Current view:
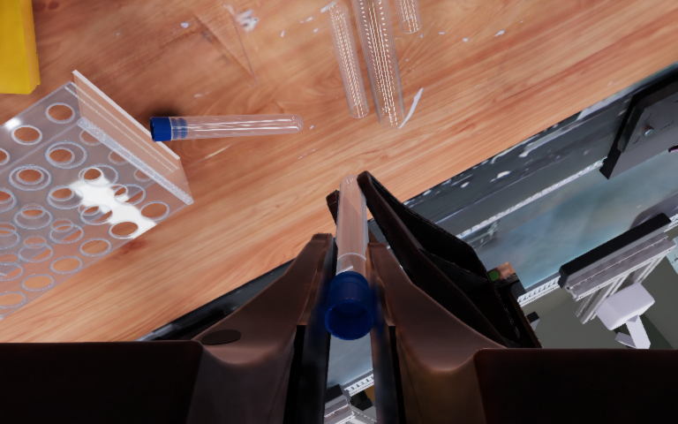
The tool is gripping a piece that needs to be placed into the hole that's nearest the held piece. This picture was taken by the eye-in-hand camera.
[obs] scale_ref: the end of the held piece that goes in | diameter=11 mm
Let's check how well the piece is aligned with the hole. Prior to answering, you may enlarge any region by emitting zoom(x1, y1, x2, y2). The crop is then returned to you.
zoom(290, 210, 420, 340)
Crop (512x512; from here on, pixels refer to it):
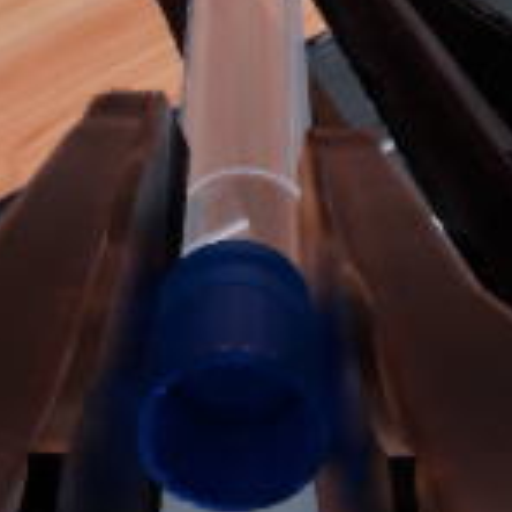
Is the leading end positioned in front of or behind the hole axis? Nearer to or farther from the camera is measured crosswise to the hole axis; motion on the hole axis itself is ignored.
In front
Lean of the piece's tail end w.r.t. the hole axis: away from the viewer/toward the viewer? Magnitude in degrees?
0 deg
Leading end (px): (235, 292)
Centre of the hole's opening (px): (243, 234)
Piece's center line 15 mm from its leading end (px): (232, 419)
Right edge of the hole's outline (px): (314, 235)
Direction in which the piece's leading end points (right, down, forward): [0.03, -0.41, 0.91]
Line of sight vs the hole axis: 32 deg
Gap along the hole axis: 12.4 mm
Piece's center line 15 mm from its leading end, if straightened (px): (233, 419)
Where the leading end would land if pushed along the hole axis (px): (236, 205)
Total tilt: 0 deg
